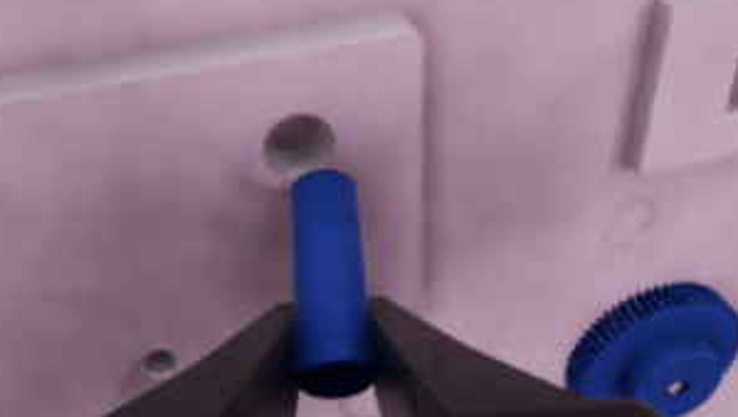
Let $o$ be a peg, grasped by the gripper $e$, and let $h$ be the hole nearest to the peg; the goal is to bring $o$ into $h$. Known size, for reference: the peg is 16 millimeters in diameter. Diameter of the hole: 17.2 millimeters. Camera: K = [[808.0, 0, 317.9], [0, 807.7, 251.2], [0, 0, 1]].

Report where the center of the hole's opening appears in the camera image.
(299, 147)

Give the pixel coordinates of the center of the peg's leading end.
(323, 191)

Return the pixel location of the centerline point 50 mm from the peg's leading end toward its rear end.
(335, 381)

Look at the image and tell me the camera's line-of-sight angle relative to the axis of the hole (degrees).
32°

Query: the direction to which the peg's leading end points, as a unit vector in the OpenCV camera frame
[-0.04, -0.80, 0.61]

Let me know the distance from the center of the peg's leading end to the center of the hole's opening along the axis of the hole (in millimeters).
7.1 mm

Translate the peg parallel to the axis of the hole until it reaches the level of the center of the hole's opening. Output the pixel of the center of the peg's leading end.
(316, 175)

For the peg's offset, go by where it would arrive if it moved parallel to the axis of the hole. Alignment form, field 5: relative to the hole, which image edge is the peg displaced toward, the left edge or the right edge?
Right edge

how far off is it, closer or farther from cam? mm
farther, 9.3 mm

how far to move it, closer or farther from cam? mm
closer, 9.3 mm

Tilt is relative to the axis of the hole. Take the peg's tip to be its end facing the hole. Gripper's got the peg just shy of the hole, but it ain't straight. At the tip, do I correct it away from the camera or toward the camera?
Away

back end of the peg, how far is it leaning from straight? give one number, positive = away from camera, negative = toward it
+11°

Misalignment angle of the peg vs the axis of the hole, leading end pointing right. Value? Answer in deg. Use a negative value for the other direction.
+15

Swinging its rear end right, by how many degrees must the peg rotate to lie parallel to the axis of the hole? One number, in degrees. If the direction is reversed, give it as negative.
+15
